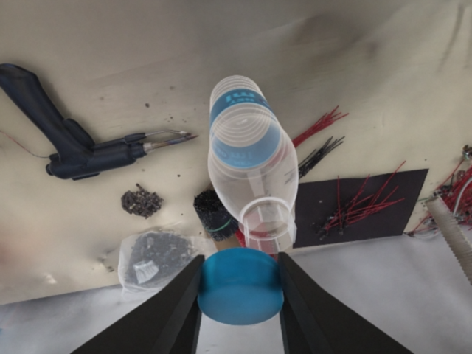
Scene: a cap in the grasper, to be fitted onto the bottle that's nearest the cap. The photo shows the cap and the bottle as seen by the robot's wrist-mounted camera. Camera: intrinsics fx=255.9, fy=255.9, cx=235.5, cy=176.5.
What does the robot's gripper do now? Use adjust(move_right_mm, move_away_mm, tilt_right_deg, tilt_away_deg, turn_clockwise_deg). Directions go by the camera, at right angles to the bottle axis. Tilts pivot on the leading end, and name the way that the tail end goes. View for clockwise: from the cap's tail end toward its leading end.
adjust(16.6, 8.1, 5, 0, 0)

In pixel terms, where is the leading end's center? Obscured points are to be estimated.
(240, 272)

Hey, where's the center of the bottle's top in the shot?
(271, 237)

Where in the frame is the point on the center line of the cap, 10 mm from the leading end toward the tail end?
(240, 295)

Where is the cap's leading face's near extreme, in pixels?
(233, 246)

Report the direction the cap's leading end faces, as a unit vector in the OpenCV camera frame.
[0.01, -0.58, 0.82]

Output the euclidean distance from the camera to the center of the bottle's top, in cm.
13.4 cm

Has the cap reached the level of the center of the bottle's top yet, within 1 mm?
No

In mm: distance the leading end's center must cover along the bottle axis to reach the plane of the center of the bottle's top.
22 mm

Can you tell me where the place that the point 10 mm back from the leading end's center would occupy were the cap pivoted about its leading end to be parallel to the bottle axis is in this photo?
(242, 295)
